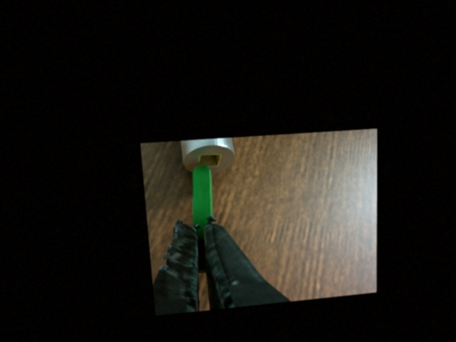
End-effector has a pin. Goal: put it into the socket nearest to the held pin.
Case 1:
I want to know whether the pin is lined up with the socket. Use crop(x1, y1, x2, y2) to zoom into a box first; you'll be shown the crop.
crop(160, 130, 280, 250)
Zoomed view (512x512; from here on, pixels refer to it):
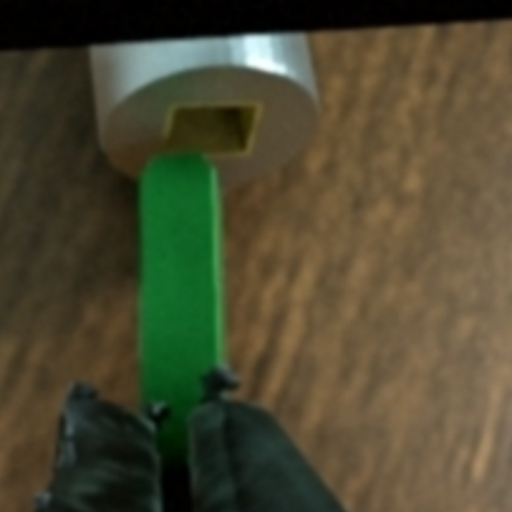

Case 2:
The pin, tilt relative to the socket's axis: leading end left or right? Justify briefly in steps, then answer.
Leading end at (180, 164)
20 mm back along its center line: (184, 391)
If it were straight, that would be at (211, 388)
The difference has a component of 26.5 px left
At about 13.47 px/mm, that's 26.5 / 13.47 = 2.0 mm
Its back end leans asin(2.0 / 20) = 6° that way, so its leading end points right
Answer: right

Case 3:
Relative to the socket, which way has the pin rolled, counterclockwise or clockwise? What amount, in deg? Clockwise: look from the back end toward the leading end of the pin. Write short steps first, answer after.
Across its leading end, its midline runs from (149, 166) to (212, 161)
Matched to the socket, that would run from (148, 162) to (212, 165)
So it's rolled about 14° counterclockwise
Answer: counterclockwise, 14°

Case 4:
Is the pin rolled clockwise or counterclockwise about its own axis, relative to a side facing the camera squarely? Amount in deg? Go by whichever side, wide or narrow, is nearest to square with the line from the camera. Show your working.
Across its leading end, its midline runs from (149, 166) to (212, 161)
Square to the camera, that would run from (148, 164) to (212, 163)
So it's rolled about 7° counterclockwise
Answer: counterclockwise, 7°

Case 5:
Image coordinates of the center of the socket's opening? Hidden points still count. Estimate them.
(210, 130)

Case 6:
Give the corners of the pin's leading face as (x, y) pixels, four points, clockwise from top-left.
(144, 149), (208, 144), (215, 178), (153, 183)

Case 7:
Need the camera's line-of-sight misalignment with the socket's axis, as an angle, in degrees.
56°

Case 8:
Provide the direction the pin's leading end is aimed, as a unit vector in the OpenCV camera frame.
[-0.05, -0.84, 0.53]

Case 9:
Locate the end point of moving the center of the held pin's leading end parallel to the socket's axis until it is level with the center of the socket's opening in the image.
(175, 130)

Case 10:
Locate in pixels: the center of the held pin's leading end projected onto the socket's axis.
(215, 164)

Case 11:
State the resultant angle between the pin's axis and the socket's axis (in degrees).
6°
